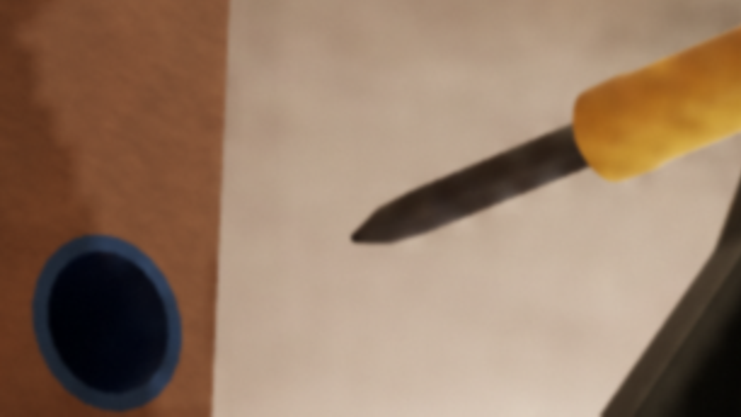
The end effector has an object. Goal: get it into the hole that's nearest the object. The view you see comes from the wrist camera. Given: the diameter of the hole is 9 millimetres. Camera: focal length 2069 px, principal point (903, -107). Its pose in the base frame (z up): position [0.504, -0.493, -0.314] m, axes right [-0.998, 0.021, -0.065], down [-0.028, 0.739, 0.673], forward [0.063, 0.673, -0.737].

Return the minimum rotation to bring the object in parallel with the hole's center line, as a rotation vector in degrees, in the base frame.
[0, 0, 0]
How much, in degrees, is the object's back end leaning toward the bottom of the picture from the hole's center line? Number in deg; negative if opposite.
0.0
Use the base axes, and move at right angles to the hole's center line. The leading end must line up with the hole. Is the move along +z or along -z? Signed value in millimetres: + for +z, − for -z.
8.7
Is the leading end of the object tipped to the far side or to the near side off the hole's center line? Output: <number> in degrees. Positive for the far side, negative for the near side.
-0.1
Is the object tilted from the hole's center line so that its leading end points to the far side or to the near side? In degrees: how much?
0.1° to the near side
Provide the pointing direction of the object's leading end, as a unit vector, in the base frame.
[0.85, 0.53, 0.00]
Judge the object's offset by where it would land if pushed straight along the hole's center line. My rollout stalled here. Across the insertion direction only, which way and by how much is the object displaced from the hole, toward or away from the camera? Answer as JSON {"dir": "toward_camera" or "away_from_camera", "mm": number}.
{"dir": "away_from_camera", "mm": 12.2}
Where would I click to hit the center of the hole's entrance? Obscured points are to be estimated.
(109, 321)
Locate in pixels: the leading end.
(354, 238)
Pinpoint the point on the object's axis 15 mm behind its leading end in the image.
(530, 165)
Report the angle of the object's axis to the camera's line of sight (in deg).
48.7
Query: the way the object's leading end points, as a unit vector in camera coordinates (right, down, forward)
[-0.83, 0.37, 0.41]
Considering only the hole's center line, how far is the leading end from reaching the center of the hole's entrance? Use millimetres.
9.5 mm
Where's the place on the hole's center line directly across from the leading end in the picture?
(217, 276)
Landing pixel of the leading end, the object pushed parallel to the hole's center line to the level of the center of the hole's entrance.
(251, 281)
